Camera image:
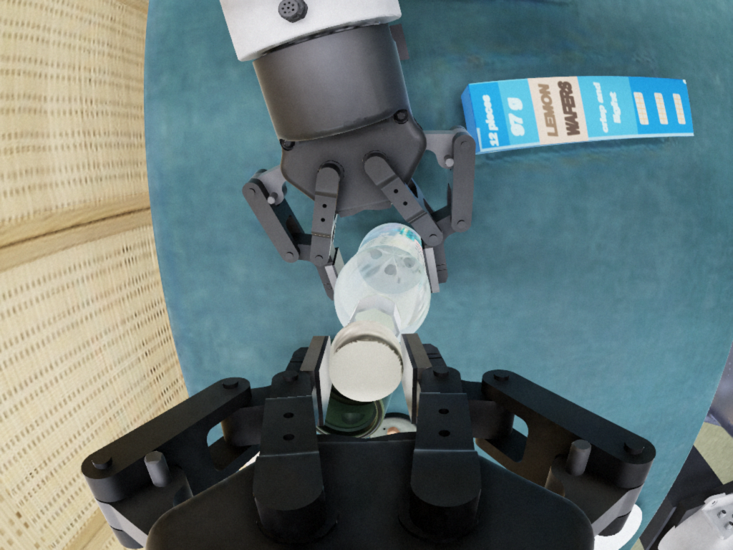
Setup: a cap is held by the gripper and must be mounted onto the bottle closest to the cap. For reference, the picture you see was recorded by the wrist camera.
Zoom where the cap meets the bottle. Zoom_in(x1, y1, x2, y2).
zoom_in(310, 290, 430, 410)
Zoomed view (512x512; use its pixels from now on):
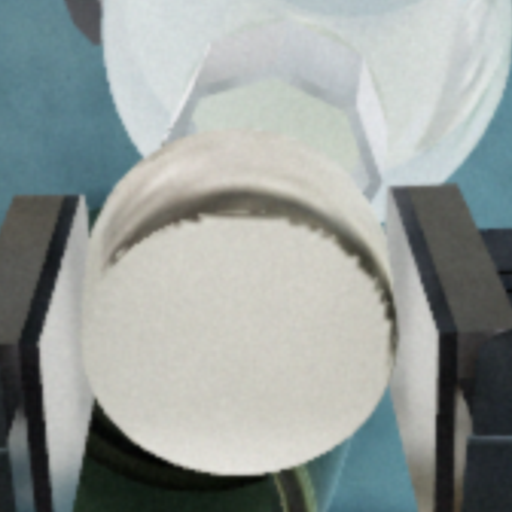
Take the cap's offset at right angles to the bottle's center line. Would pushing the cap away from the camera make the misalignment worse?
Yes
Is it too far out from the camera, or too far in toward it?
Too far out from the camera, 3.1 mm.
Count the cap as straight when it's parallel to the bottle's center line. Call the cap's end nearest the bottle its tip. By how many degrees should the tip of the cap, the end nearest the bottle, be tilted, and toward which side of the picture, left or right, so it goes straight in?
8° to the right
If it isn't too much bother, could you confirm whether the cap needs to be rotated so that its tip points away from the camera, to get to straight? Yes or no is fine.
No
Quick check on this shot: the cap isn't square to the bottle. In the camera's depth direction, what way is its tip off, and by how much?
Away from the camera, 3°
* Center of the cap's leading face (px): (236, 258)
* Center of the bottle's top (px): (268, 171)
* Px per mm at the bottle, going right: 8.9
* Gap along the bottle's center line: 15.8 mm
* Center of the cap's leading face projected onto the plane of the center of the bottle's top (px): (255, 193)
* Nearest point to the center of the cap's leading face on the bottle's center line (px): (250, 235)
